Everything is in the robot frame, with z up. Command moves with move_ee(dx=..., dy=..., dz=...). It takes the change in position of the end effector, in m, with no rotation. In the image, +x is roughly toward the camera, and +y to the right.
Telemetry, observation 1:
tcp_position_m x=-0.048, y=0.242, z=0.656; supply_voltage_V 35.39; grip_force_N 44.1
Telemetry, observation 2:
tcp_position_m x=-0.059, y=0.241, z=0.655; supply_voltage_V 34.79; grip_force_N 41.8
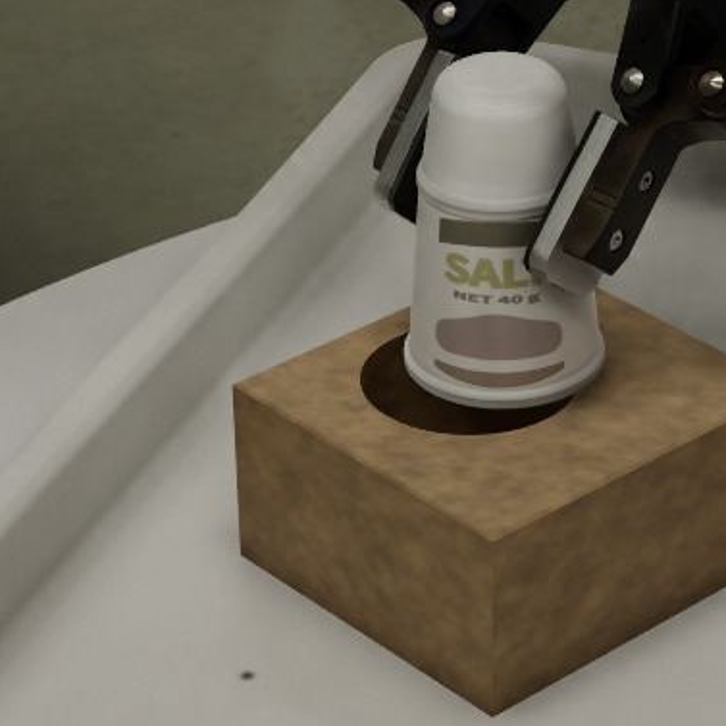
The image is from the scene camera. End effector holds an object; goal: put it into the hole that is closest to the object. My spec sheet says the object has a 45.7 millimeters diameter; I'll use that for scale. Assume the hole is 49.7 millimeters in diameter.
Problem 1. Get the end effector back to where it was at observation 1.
move_ee(dx=0.011, dy=0.001, dz=0.001)
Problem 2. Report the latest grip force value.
41.8 N
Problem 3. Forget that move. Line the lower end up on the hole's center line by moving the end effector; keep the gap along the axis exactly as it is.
move_ee(dx=0.007, dy=-0.008, dz=0.000)
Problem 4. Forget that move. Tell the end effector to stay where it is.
move_ee(dx=0.000, dy=0.000, dz=0.000)
